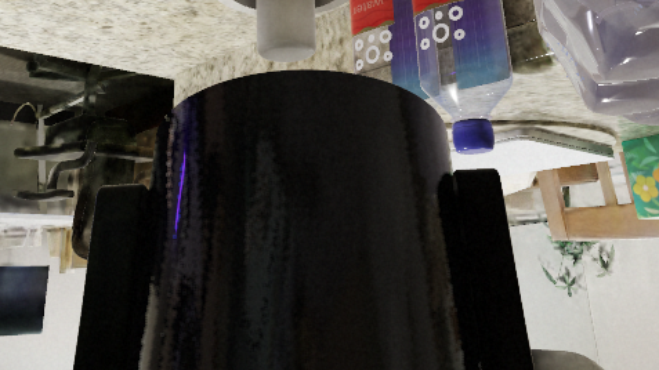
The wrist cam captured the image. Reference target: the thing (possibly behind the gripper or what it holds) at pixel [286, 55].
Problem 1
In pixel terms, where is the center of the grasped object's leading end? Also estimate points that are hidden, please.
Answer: [302, 150]
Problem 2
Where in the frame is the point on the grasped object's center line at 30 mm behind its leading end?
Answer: [304, 327]
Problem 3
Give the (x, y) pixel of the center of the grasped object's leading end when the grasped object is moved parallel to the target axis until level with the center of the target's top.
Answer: [299, 44]
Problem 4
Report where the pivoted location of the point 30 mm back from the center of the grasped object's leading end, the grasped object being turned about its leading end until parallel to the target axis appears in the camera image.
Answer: [307, 333]
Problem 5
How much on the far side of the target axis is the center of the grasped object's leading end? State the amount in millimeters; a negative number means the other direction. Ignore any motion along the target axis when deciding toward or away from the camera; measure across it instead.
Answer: -6.4
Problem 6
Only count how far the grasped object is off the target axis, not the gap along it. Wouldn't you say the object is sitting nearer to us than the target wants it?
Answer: Yes
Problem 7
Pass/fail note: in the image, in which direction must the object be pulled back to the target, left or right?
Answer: Left
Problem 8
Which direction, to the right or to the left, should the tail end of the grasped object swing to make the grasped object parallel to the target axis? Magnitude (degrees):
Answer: Right, 1 degree
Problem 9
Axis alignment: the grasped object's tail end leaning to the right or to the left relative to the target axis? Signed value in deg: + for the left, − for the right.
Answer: 1
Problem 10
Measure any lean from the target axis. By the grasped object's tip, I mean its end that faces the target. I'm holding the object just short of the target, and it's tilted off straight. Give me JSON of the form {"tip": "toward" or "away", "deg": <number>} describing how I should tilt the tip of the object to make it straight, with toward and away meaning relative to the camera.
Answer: {"tip": "toward", "deg": 18}
